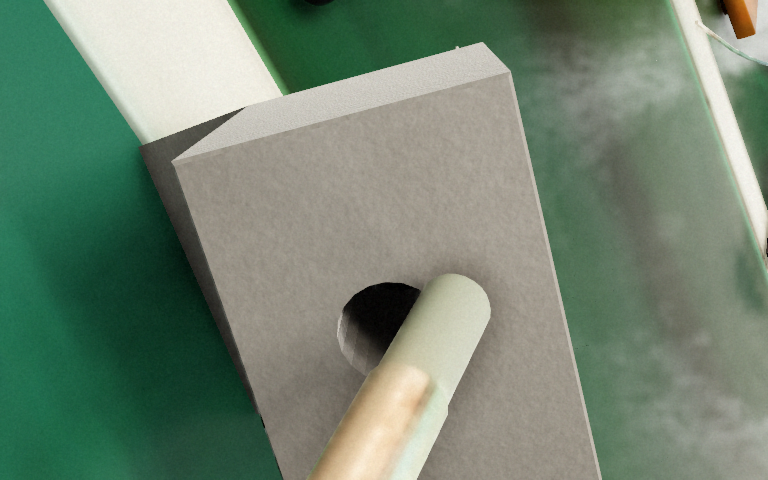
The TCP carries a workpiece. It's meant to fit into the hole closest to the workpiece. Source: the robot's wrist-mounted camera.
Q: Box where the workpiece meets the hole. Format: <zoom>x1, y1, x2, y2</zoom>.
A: <zoom>160, 10, 630, 480</zoom>
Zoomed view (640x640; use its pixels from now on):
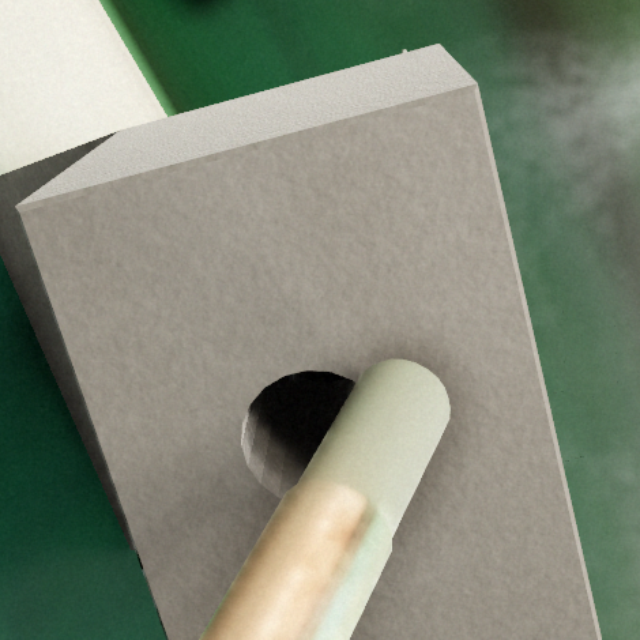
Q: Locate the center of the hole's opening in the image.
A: (314, 440)
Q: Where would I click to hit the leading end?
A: (408, 391)
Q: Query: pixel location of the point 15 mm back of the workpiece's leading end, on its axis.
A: (350, 499)
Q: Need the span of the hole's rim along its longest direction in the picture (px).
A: 148
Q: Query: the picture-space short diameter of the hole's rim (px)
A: 135
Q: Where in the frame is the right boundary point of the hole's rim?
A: (389, 440)
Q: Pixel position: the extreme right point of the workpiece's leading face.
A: (455, 404)
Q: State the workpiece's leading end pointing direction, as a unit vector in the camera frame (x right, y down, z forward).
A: [0.41, -0.60, 0.68]
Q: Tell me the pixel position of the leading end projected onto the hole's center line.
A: (313, 457)
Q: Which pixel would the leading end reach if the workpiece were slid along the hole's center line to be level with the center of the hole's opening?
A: (406, 375)
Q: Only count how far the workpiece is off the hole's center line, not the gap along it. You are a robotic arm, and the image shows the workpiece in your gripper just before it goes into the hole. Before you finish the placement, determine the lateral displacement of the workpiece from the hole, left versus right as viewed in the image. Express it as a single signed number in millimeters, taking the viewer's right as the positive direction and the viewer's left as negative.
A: +10 mm
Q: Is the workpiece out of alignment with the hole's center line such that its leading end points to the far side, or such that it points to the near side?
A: near side
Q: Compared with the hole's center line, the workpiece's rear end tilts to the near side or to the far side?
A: far side
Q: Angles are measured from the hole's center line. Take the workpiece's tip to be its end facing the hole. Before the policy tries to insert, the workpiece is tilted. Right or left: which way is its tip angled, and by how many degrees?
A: Right, 22.4 degrees
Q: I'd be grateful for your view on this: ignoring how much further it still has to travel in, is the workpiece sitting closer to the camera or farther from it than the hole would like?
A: closer
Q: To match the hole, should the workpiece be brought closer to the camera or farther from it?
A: Farther
